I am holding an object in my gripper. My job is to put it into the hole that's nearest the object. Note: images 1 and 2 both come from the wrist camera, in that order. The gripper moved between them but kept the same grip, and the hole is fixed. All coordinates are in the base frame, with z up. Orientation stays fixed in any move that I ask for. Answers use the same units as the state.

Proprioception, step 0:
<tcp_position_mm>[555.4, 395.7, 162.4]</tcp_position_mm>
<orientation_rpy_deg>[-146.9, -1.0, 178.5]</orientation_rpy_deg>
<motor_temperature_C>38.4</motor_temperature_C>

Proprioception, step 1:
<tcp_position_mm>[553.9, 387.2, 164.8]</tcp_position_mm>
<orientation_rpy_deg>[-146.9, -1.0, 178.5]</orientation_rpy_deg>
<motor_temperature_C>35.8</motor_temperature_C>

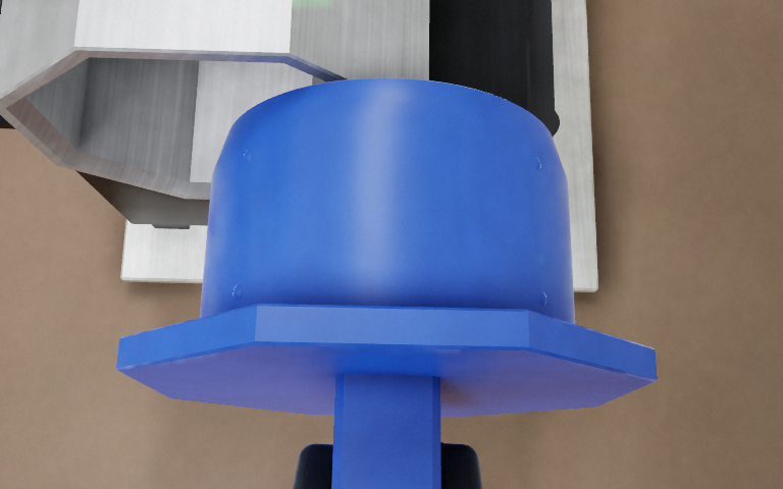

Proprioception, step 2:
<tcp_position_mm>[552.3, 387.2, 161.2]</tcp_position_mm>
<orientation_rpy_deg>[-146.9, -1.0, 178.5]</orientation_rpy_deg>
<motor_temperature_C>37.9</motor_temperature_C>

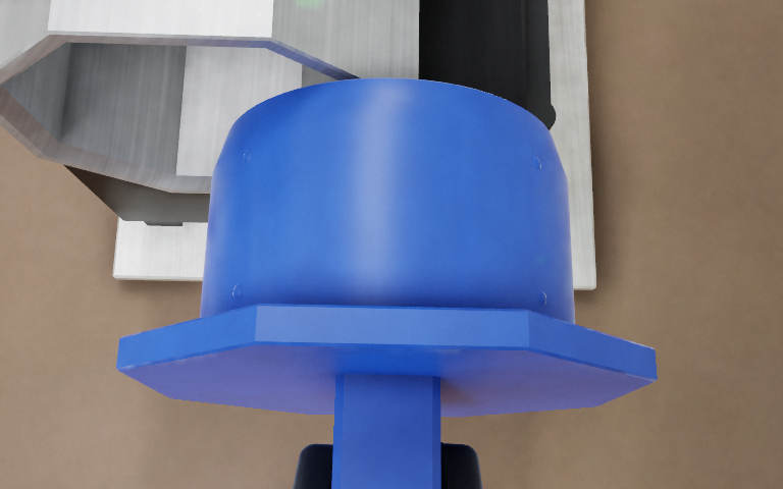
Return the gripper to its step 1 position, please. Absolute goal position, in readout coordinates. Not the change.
[553.9, 387.2, 164.8]
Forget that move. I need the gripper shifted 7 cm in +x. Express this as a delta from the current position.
[70.0, 0.0, 0.0]
